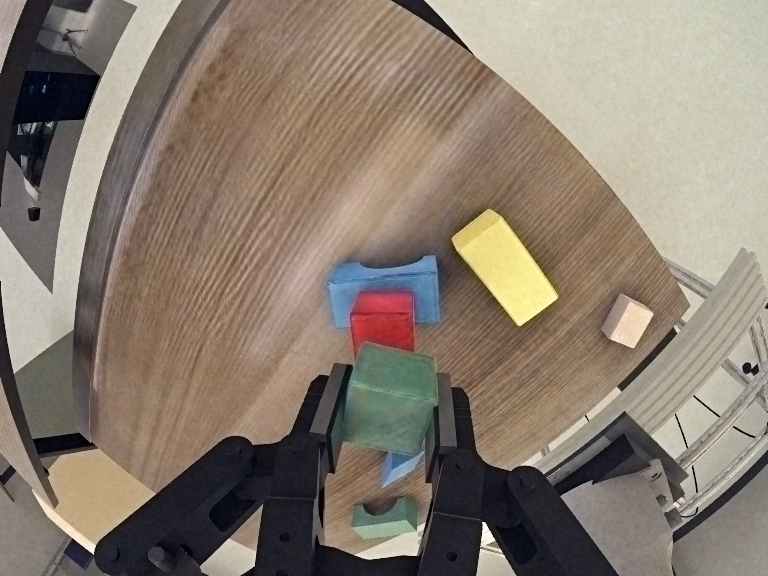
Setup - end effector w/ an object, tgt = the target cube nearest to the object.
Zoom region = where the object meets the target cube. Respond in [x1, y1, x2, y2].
[290, 270, 470, 450]
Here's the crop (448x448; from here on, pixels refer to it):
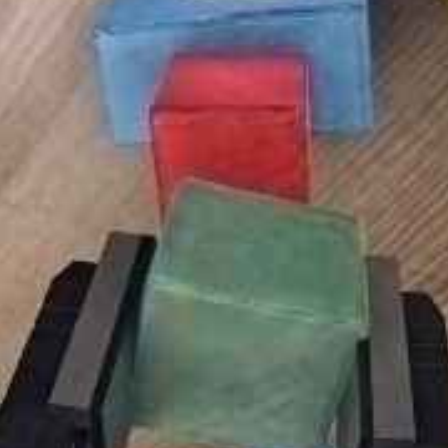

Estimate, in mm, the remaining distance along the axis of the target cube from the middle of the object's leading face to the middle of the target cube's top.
23.2 mm

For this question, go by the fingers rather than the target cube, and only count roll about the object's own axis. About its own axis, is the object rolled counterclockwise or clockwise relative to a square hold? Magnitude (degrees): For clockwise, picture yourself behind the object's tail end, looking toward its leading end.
Clockwise, 9°

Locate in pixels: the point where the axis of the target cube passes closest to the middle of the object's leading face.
(218, 252)

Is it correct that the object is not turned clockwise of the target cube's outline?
No

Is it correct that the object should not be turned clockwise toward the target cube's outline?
Yes

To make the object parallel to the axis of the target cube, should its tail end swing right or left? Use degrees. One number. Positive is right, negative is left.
1

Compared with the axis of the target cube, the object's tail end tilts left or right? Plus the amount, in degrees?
Left, 1°

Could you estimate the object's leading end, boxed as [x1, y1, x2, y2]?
[149, 171, 367, 348]

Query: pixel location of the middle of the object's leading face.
(253, 266)

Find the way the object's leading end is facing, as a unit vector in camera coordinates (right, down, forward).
[0.09, -0.35, 0.93]

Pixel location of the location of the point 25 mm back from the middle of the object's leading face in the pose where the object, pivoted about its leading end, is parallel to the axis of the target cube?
(242, 370)

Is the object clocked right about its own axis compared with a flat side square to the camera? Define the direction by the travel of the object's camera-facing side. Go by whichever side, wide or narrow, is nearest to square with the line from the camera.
Yes

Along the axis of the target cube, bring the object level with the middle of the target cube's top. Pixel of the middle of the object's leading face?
(260, 193)

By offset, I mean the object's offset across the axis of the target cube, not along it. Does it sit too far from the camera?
Yes.

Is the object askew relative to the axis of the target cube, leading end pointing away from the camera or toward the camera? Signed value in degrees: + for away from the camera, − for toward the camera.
1

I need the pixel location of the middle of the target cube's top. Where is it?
(230, 180)
